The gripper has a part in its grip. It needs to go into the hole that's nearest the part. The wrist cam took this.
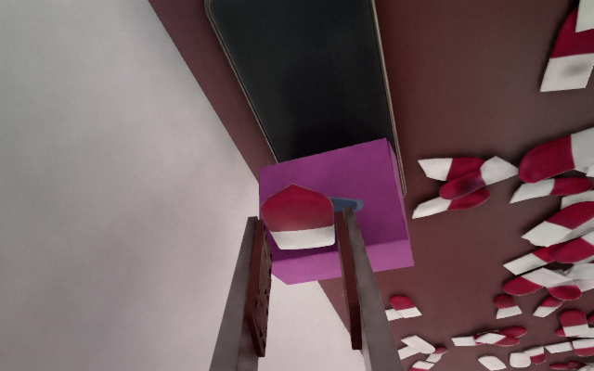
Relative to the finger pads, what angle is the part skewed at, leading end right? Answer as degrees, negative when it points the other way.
0

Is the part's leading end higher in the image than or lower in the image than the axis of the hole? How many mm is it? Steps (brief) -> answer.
Leading end at (306, 243), hole at (325, 207)
Gap along the axis ≈ 5.7 mm
Pushed straight in, it lands at (310, 247)
Its miss has a component of 37.8 px down in the image
Scale that way ≈ 2.06 px/mm
Offset = 37.8 / 2.06 = 18.3 mm
Final answer: Lower, 18.3 mm

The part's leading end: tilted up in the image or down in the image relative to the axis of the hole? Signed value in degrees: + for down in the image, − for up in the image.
-3

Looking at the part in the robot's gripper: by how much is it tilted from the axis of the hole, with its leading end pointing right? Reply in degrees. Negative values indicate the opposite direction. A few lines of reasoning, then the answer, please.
Leading end at (306, 243)
50 mm back along its center line: (293, 194)
If it were straight, that would be at (260, 191)
The difference has a component of 32.0 px right
At about 2.99 px/mm, that's 32.0 / 2.99 = 10.7 mm
Its back end leans asin(10.7 / 50) = 12° that way, so its leading end points left
Final answer: -12

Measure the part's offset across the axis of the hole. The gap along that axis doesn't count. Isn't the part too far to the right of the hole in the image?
No

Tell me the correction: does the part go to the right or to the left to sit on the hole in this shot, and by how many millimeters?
To the right, 7.8 millimeters
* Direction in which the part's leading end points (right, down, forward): [0.11, 0.44, 0.89]
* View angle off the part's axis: 18°
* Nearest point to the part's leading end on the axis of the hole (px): (322, 202)
